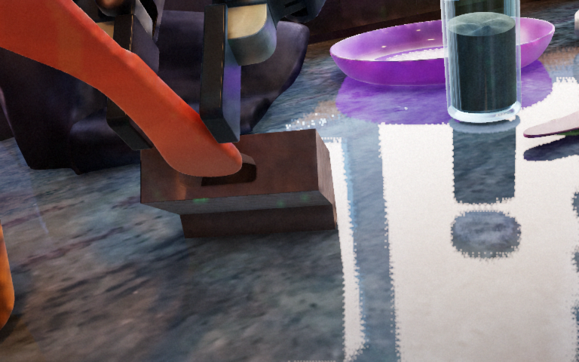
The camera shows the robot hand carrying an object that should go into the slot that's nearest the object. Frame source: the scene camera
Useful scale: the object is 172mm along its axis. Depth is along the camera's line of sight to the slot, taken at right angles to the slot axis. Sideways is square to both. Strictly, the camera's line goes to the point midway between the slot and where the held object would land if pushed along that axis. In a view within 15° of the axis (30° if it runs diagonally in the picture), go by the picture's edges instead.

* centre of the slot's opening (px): [217, 167]
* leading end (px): [218, 166]
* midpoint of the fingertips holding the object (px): [174, 134]
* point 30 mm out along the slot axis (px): [188, 150]
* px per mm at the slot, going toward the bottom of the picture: 2.7
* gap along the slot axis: 1.0 mm
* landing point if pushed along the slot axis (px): [219, 167]
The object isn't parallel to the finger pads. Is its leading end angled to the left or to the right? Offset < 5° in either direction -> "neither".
neither
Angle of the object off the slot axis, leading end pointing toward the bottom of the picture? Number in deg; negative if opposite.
+4
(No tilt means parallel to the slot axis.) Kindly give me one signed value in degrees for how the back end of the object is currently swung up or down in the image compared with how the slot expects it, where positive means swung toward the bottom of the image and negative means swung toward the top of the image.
-4°
